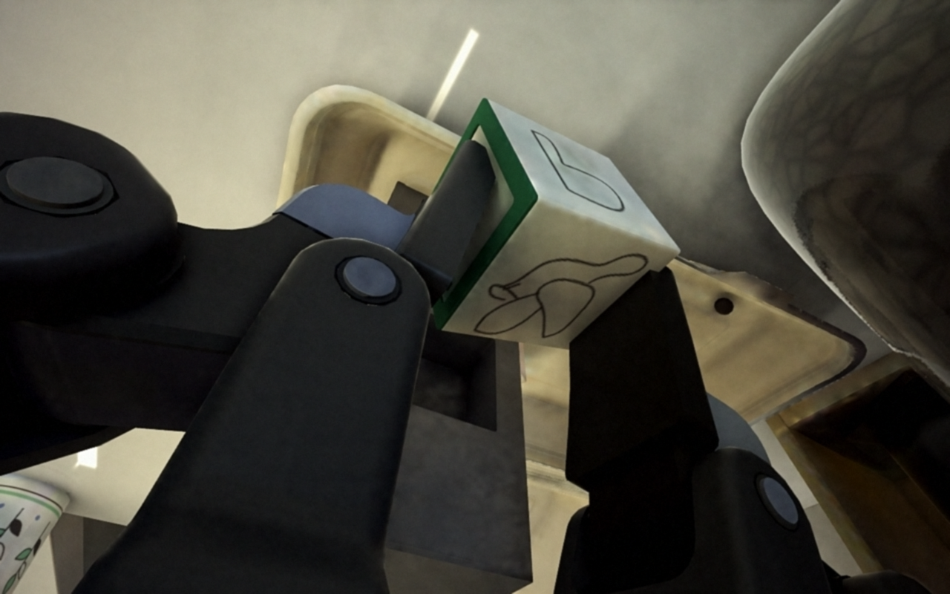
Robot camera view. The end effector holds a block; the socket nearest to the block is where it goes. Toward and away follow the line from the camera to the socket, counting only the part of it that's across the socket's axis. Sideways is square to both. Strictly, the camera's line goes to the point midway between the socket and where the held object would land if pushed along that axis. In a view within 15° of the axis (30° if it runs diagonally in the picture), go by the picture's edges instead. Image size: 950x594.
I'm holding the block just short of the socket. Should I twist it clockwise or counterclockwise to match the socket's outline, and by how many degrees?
Clockwise, 18 degrees.
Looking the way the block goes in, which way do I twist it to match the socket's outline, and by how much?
Clockwise, 18°
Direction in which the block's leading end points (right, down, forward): [-0.48, 0.64, 0.60]
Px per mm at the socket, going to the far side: 2.9
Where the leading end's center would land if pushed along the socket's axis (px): (441, 360)
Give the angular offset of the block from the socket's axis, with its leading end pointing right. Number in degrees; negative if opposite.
-2
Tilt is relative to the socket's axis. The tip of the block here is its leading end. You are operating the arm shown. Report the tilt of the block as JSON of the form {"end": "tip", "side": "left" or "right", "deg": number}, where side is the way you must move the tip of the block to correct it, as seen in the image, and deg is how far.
{"end": "tip", "side": "right", "deg": 2}
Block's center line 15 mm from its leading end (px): (531, 234)
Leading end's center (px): (492, 286)
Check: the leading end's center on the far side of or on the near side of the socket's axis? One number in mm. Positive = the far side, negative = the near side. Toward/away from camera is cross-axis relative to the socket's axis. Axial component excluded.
0.3
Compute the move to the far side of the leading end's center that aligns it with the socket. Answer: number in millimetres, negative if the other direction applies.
-0.3
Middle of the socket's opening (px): (438, 359)
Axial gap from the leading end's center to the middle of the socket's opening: 26.2 mm
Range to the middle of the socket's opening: 10.4 cm
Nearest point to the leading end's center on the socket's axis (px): (489, 285)
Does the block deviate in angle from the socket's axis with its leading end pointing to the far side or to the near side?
Far side
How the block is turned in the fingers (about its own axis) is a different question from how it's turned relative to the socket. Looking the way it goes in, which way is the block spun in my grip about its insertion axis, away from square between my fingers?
Counterclockwise
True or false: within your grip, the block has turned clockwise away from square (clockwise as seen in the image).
False
